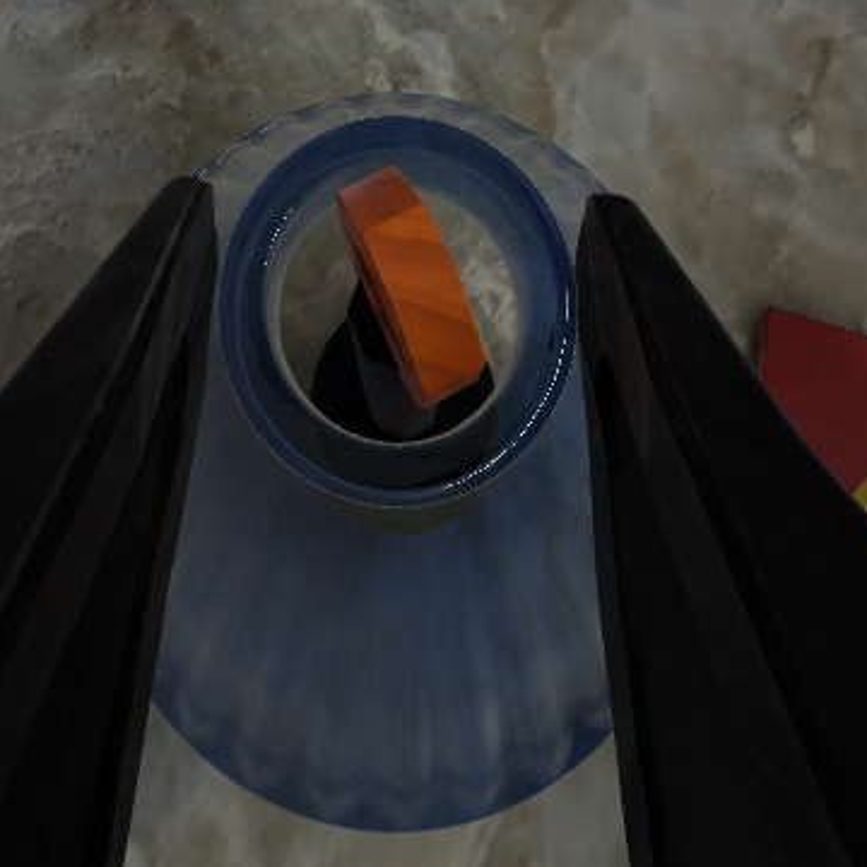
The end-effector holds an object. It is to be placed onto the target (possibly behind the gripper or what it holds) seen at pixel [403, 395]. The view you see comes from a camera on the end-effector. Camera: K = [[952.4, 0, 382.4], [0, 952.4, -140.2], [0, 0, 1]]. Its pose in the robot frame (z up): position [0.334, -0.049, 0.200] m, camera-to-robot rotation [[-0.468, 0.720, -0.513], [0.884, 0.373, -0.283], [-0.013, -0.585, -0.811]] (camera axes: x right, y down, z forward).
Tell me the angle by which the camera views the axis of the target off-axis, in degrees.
7°
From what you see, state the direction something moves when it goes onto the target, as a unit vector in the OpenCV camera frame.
[0.01, 0.59, 0.81]
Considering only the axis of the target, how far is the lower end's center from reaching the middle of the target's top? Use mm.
Can't tell exactly when looking along the axis: probably 0 to 15 mm. A look from the side would help.
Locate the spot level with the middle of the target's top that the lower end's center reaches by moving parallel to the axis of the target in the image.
[393, 395]
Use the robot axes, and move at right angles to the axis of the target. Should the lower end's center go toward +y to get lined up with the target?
yes
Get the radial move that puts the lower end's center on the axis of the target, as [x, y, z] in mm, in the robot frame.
[-0.7, 1.4, 0.0]
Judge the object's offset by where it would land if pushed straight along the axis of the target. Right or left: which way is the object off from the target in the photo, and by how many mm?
Left, 1.6 mm
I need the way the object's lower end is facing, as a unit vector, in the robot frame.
[-0.01, -0.01, -1.00]
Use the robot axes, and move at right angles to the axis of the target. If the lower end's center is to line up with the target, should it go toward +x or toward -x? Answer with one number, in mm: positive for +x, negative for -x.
-0.7
